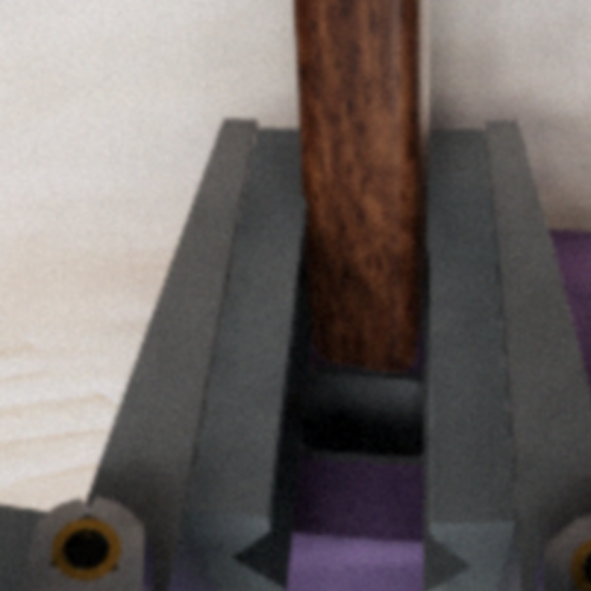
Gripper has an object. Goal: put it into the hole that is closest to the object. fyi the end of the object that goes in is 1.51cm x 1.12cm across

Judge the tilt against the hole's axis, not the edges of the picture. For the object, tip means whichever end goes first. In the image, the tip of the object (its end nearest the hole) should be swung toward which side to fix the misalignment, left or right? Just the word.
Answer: left
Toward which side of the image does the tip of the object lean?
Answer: Right
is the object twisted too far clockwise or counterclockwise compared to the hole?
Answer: clockwise
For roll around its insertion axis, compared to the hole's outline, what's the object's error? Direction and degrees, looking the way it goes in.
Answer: Clockwise 11.3°
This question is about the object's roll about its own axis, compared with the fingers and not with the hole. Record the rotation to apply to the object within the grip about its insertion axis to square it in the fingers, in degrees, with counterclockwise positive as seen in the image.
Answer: +11.4°
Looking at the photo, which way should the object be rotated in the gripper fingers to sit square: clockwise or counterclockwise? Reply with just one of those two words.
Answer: counterclockwise
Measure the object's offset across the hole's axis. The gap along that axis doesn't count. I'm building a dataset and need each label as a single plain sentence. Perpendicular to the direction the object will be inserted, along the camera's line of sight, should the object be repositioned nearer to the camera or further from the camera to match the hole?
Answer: It should be repositioned nearer to the camera.
